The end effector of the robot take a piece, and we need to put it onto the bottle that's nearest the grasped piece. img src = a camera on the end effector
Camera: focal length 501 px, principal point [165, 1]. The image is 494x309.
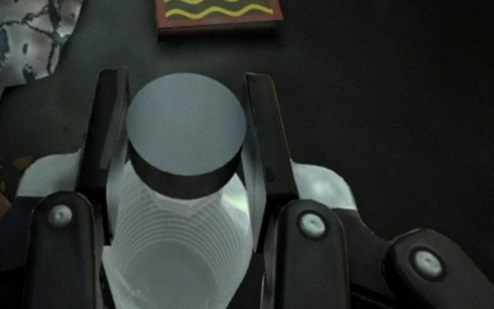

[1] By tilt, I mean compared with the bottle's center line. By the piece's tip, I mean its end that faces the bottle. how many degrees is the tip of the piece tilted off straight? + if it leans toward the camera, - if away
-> +6°
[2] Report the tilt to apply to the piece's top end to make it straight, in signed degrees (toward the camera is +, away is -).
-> +6°
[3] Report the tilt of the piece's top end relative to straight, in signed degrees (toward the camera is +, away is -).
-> -6°
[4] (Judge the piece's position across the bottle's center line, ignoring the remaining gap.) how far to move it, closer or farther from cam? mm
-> farther, 3.8 mm
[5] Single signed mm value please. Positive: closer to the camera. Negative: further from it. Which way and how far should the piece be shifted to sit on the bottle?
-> -3.8
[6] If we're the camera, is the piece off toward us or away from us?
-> toward us
